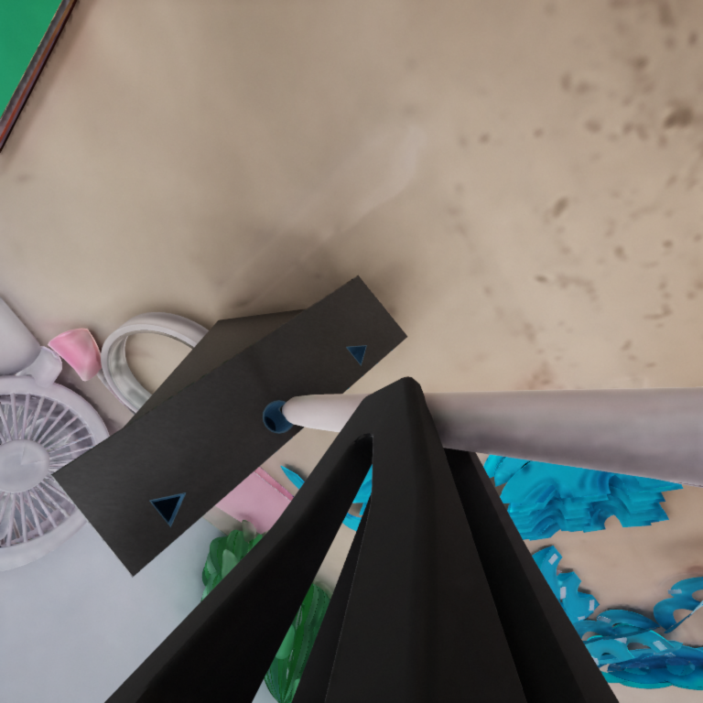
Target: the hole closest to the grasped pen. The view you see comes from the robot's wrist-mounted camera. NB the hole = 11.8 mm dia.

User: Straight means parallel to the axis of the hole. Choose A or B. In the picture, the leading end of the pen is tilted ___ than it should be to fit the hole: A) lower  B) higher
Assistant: B
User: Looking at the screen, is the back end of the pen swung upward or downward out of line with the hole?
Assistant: downward
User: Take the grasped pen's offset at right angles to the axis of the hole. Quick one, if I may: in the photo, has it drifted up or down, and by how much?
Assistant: Up, 2.5 mm
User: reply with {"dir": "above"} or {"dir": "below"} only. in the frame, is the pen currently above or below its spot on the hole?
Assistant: {"dir": "above"}
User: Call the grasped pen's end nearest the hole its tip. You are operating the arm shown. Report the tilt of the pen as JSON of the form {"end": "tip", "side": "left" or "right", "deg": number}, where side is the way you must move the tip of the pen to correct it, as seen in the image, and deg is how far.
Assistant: {"end": "tip", "side": "right", "deg": 7}
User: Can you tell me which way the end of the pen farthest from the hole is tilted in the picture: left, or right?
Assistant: Right
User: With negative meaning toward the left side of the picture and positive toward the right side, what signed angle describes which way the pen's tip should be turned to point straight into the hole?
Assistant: +7°
